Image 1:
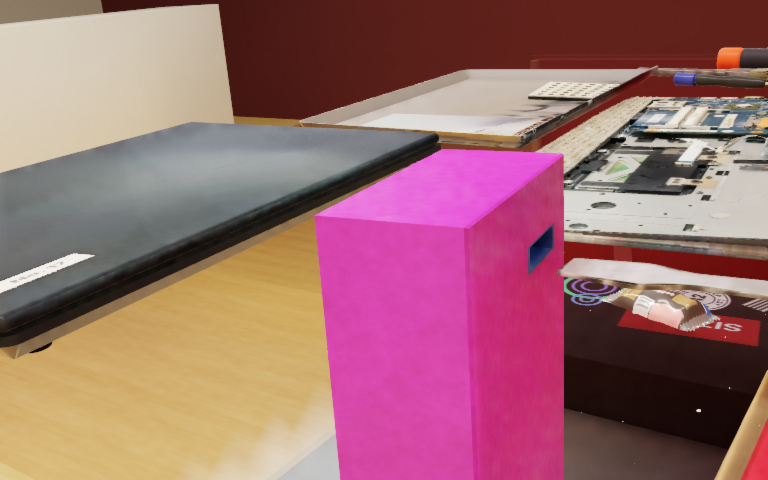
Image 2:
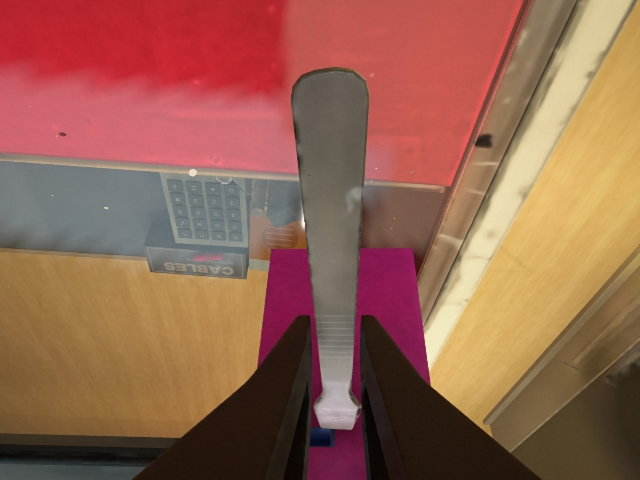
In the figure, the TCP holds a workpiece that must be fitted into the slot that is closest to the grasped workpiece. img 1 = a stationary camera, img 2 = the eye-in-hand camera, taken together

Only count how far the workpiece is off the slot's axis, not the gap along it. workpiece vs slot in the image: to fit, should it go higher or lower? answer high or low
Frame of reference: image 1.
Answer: high

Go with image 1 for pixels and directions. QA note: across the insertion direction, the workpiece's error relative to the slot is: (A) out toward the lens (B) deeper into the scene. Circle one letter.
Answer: A
